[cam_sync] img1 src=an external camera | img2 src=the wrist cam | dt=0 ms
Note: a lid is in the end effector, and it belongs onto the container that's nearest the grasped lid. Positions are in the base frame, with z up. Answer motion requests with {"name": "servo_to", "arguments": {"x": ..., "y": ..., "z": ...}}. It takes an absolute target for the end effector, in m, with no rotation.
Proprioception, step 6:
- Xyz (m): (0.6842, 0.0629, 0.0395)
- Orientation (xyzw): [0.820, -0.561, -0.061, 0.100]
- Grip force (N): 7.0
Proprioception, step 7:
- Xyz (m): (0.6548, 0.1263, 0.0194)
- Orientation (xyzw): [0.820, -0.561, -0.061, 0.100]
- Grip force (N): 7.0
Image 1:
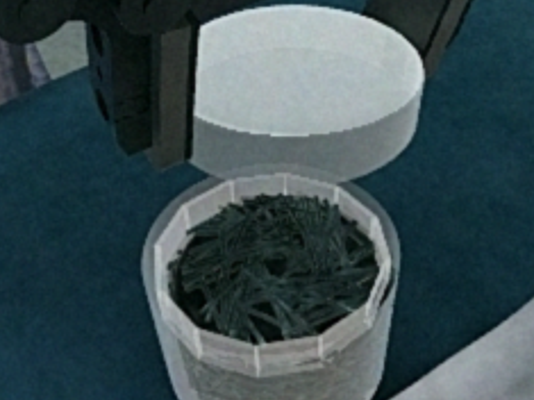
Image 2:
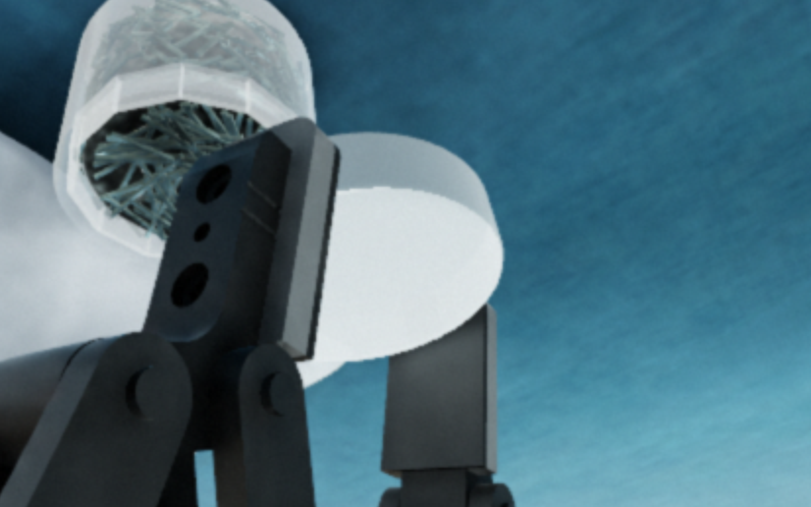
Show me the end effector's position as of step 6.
(0.6842, 0.0629, 0.0395)
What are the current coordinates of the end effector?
(0.6548, 0.1263, 0.0194)
